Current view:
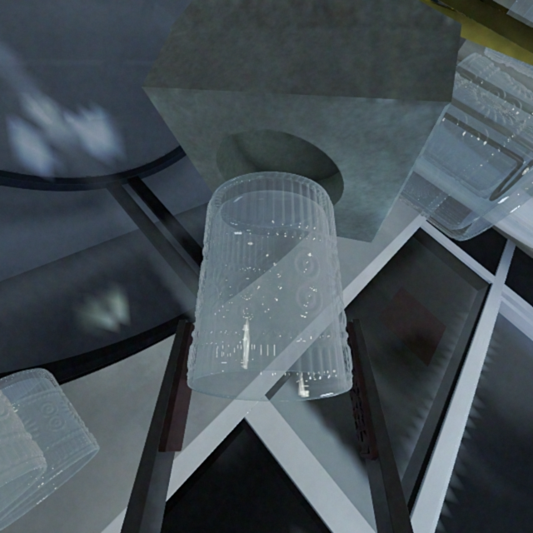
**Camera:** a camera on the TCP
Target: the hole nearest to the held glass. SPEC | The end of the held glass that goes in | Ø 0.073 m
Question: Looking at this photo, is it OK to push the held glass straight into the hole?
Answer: No. Tilt the held glass's rear end 16 degrees to the left and 3 degrees away from the viewer, pivoting on its leading end. Move the held glass 7.6 mm toward the viewer. Then slide it straight in.
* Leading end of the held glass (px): (270, 205)
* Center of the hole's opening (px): (278, 181)
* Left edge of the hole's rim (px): (216, 159)
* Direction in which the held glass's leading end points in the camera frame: [0.01, -0.97, 0.26]
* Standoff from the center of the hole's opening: 12.3 mm
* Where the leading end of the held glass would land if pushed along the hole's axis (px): (275, 187)
